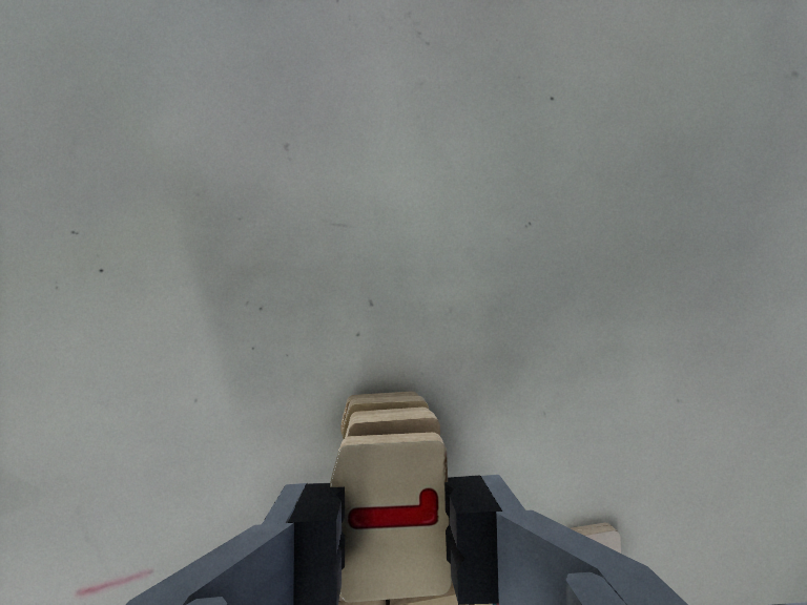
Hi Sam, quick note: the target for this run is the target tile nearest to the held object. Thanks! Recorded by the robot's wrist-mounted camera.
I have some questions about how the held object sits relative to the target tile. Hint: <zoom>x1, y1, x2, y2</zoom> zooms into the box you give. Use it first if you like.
<zoom>250, 355, 500, 605</zoom>
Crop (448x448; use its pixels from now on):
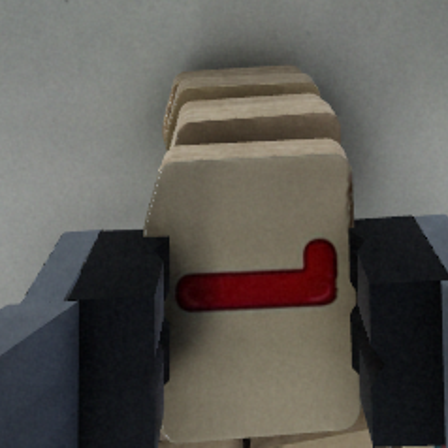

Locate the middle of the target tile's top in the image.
(257, 228)

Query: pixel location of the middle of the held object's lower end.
(250, 269)

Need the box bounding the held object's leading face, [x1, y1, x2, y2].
[149, 137, 353, 408]

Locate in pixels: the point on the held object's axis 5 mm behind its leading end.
(251, 291)

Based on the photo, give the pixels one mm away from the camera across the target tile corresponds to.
6.2

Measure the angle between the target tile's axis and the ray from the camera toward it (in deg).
32

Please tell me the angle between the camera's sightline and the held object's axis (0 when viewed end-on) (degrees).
30

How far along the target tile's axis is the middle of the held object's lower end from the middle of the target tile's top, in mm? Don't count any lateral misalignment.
8.7 mm

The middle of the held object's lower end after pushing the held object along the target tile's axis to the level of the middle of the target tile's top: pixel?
(246, 232)

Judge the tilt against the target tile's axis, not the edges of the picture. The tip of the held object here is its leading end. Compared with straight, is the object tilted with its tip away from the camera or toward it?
It's tilted with its tip away from the camera.

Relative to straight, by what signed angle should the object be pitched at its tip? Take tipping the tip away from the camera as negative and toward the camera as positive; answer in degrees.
+5°

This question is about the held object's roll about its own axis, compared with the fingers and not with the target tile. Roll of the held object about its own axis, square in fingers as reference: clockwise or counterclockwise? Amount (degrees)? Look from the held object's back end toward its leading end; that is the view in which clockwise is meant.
1° counterclockwise

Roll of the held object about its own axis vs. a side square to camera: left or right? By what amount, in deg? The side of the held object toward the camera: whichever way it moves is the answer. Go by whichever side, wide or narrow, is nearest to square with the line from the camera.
0°

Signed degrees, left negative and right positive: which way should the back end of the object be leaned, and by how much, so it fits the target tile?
+4°

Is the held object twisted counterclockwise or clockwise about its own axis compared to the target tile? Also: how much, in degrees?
0°
